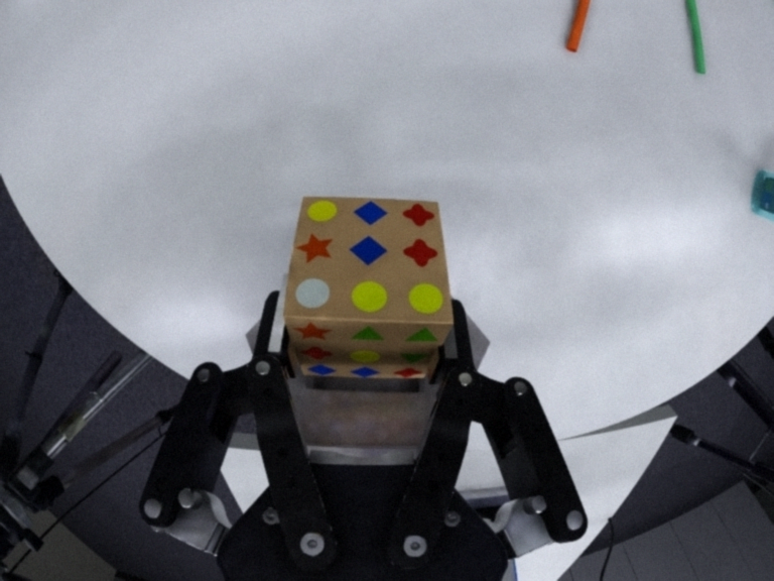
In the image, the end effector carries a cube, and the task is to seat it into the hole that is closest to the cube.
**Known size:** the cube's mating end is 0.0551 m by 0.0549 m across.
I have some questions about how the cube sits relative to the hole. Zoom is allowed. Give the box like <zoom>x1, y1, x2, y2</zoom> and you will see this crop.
<zoom>280, 180, 550, 450</zoom>
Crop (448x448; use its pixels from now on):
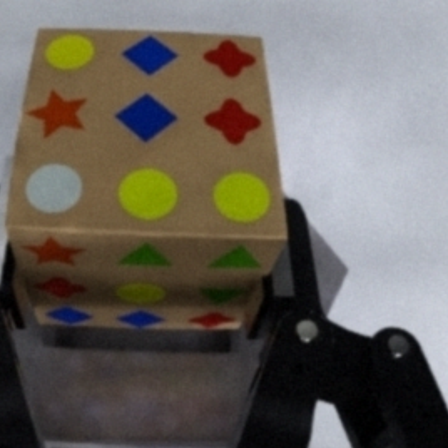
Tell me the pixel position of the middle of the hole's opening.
[144, 265]
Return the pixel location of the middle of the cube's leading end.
[143, 238]
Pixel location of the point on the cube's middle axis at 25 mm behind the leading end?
[143, 192]
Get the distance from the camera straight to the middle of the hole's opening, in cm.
18.3 cm
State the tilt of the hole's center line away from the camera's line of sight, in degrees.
32
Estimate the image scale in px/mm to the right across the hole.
3.3
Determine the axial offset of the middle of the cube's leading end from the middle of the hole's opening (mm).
13.3
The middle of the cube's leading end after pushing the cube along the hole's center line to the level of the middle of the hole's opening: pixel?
[143, 263]
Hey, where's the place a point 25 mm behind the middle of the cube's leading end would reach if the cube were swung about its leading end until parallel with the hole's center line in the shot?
[143, 181]
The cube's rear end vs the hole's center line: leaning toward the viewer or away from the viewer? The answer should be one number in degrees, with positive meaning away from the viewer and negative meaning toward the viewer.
-8
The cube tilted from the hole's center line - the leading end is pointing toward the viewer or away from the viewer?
Away
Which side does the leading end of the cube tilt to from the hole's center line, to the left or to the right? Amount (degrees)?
0 degrees
